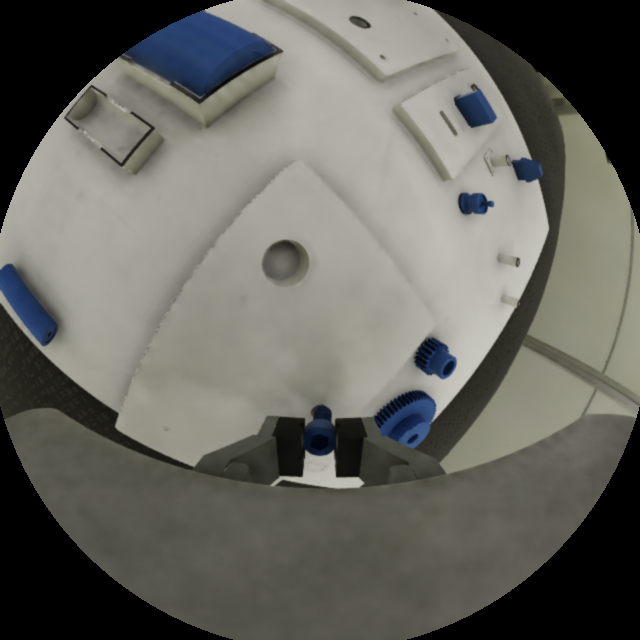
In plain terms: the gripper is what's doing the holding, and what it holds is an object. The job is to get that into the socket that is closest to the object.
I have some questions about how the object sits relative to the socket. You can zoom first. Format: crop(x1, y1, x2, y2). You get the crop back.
crop(280, 380, 380, 480)
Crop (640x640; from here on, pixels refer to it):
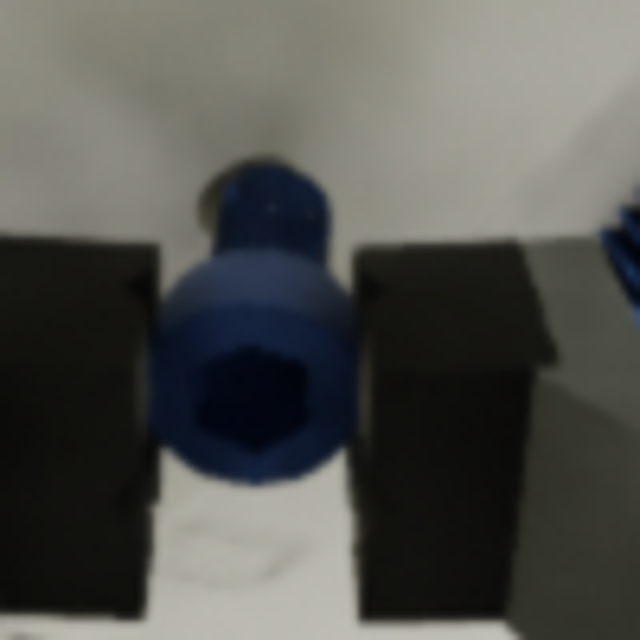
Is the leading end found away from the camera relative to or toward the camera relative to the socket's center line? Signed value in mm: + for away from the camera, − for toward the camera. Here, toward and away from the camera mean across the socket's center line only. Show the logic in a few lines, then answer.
Leading end at (276, 212), socket at (253, 201)
Gap along the axis ≈ 5.4 mm
Pushed straight in, it lands at (252, 166)
Its miss has a component of 31.5 px toward the camera
Scale that way ≈ 8.69 px/mm
Offset = 31.5 / 8.69 = 3.6 mm
Answer: -3.6
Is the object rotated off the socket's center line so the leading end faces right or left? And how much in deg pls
right, 13°
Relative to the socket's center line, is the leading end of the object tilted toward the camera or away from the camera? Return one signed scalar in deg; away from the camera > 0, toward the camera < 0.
29
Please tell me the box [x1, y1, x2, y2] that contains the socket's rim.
[198, 157, 307, 241]
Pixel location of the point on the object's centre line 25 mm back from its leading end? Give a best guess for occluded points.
(254, 373)
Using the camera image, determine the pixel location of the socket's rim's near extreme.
(235, 165)
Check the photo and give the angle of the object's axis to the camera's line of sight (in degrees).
23°
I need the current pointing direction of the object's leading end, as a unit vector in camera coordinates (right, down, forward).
[0.06, 0.01, 1.00]
